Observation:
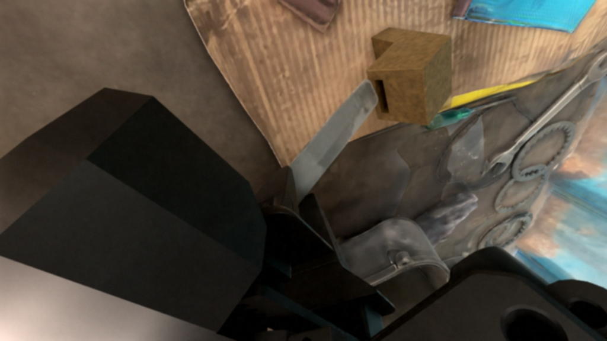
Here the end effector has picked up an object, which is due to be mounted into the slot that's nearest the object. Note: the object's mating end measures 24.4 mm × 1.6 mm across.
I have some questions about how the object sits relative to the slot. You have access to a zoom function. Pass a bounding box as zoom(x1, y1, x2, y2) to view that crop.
zoom(290, 30, 460, 200)
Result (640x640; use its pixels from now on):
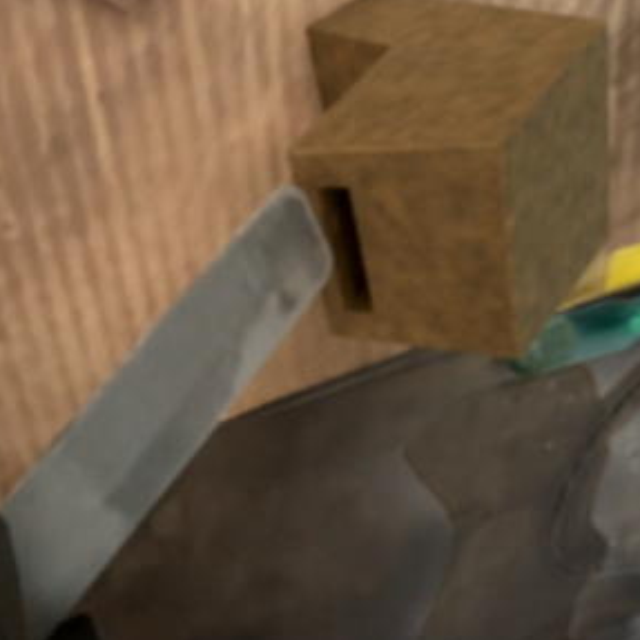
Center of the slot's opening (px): (346, 252)
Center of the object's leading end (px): (315, 222)
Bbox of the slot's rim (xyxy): [316, 186, 374, 314]
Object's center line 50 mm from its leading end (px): (169, 399)
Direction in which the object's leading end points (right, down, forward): [0.62, -0.74, 0.25]
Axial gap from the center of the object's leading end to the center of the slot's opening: 4.0 mm
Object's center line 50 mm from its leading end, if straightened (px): (168, 377)

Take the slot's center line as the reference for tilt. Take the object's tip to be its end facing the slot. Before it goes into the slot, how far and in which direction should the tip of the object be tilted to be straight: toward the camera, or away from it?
6° away from the camera

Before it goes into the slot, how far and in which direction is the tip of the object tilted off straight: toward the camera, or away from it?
6° toward the camera

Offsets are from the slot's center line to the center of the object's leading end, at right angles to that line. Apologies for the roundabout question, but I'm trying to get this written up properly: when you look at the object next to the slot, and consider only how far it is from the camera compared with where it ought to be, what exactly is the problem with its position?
It's too close to the camera

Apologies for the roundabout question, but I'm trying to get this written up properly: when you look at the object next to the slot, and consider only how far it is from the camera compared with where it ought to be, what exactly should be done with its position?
Move it farther from the camera

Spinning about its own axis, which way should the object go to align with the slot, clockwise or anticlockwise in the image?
It should go clockwise.

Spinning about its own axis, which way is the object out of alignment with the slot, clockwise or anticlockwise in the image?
It's out anticlockwise.
